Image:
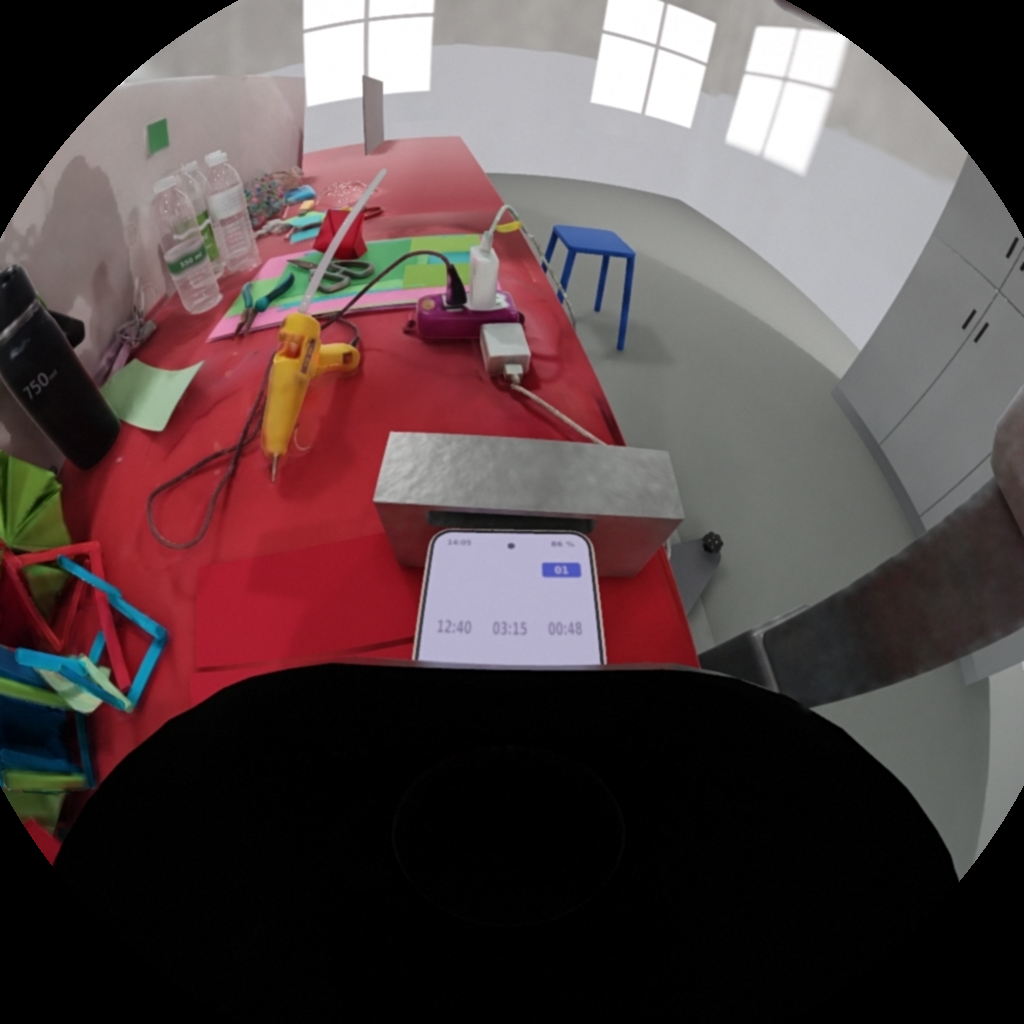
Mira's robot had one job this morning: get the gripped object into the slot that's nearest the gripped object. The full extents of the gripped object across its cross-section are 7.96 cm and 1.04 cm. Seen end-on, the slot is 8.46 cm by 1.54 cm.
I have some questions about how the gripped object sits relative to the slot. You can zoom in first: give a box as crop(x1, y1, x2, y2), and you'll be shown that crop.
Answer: crop(360, 480, 680, 800)
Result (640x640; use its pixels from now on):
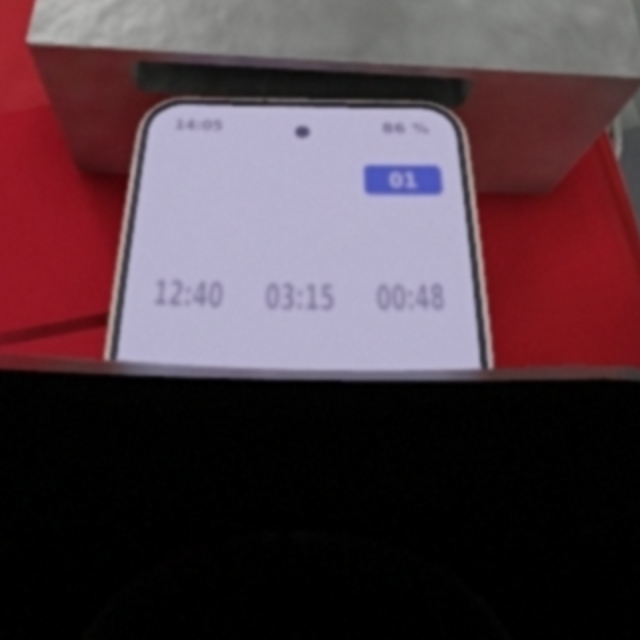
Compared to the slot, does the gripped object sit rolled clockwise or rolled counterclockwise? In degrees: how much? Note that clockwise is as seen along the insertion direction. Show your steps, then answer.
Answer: Across its leading end, its midline runs from (165, 106) to (439, 110)
Matched to the slot, that would run from (165, 100) to (437, 116)
So it's rolled about 4° counterclockwise
=> counterclockwise, 4°
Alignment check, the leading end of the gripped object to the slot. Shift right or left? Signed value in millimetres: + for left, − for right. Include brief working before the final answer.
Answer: Leading end at (302, 108), slot at (303, 85)
Gap along the axis ≈ 4.7 mm
Pushed straight in, it lands at (302, 92)
Its miss has a component of 0.2 px left
Scale that way ≈ 4.01 px/mm
Offset = 0.2 / 4.01 = 0.0 mm
=> 0.0
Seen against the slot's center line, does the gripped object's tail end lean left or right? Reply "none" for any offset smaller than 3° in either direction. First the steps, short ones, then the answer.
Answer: Leading end at (302, 108)
50 mm back along its center line: (299, 294)
If it were straight, that would be at (299, 305)
The difference has a component of 0.3 px right
At about 4.59 px/mm, that's 0.3 / 4.59 = 0.1 mm
Its tail end leans asin(0.1 / 50) = 0° that way
=> none
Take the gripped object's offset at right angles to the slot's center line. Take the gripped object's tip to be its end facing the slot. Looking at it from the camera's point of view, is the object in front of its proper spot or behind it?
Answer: behind
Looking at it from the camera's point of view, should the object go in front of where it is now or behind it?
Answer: front
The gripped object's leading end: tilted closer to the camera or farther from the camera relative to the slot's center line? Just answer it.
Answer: farther
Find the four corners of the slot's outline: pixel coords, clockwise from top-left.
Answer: (130, 60), (476, 78), (461, 108), (136, 91)
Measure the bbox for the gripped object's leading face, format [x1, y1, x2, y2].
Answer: [163, 94, 442, 121]
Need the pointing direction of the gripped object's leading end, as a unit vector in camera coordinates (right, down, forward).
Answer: [0.01, -0.76, 0.64]
